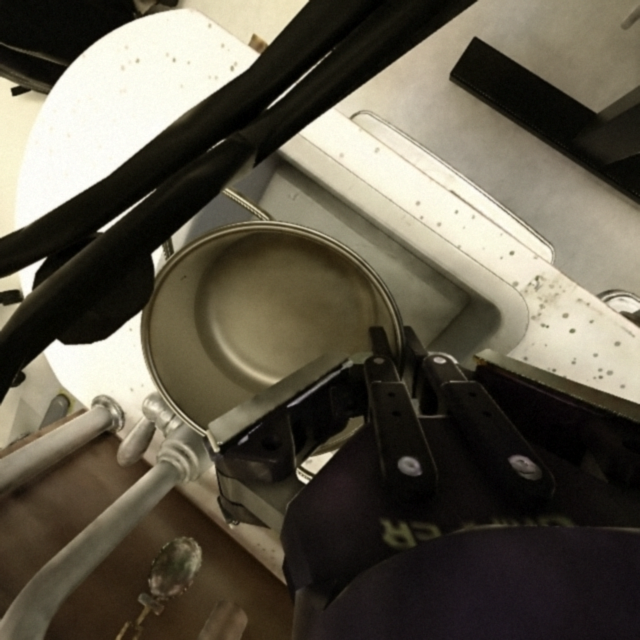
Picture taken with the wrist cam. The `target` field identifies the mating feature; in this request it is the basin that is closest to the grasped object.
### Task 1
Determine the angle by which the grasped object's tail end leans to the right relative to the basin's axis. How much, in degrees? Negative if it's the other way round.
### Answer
14
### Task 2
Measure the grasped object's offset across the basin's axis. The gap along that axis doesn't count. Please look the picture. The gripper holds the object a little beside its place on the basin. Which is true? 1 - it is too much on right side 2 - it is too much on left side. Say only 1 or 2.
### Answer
2
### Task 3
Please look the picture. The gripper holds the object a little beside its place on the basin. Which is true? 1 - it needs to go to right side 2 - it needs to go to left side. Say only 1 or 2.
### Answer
1
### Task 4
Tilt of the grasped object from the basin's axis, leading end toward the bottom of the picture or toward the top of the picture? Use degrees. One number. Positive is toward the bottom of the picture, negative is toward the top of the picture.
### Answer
-5
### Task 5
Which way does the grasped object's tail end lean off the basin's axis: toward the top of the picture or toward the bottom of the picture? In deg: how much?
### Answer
down, 5 deg
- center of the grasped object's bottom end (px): (289, 315)
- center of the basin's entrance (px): (305, 305)
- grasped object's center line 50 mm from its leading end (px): (275, 348)
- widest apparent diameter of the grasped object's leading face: 155 px
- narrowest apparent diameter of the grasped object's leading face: 142 px
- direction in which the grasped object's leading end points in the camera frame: [0.06, -0.36, 0.93]
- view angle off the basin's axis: 24 deg
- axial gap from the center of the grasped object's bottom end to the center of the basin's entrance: 28 mm
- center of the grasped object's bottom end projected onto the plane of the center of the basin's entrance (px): (303, 306)
